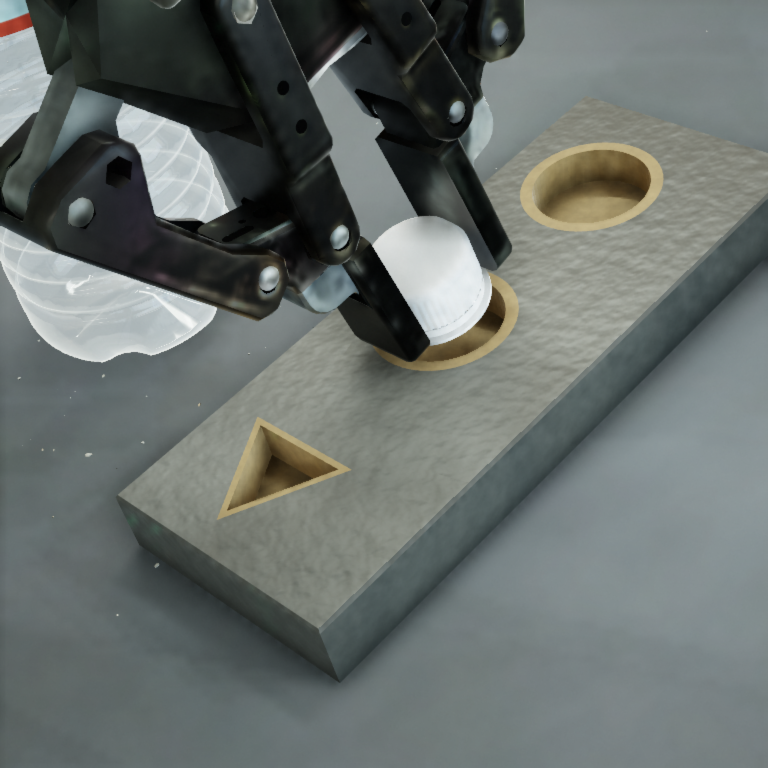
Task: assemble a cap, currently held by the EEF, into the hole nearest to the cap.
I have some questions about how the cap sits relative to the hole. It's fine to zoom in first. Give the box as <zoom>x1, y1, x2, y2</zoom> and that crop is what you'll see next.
<zoom>310, 200, 550, 440</zoom>
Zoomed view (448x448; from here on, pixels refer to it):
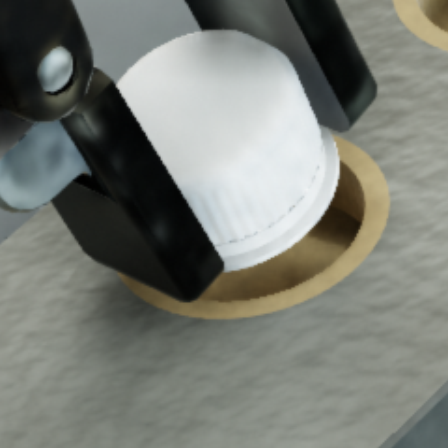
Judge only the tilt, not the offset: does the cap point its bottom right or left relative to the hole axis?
right
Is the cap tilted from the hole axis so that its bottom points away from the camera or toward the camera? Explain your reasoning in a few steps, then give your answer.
If it were straight, the cap would be seen about 50° from end-on
It's seen about 42° from end-on
Its top leans 50 - 42 = 8° toward the camera, so its bottom points away from the camera
Final answer: away
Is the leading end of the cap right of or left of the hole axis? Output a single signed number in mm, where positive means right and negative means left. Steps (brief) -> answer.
Bottom at (235, 187), hole at (248, 219)
Gap along the axis ≈ 4.5 mm
Pushed straight in, it lands at (242, 213)
Its miss has a component of 4.5 px left
Scale that way ≈ 7.91 px/mm
Offset = 4.5 / 7.91 = 0.6 mm
Final answer: -0.6
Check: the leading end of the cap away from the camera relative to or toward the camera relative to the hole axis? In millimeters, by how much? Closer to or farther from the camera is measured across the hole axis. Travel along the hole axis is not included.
away, 1.4 mm
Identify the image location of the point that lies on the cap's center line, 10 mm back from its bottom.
(211, 137)
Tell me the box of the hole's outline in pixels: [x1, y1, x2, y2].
[133, 142, 364, 301]
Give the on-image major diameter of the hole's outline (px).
236 px
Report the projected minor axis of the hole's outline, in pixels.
152 px
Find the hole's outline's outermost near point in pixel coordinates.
(268, 295)
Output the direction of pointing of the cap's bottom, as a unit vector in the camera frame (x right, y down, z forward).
[0.32, 0.57, 0.76]
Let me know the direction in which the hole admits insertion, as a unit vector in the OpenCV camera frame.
[0.22, 0.71, 0.67]
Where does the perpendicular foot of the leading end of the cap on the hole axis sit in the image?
(241, 192)
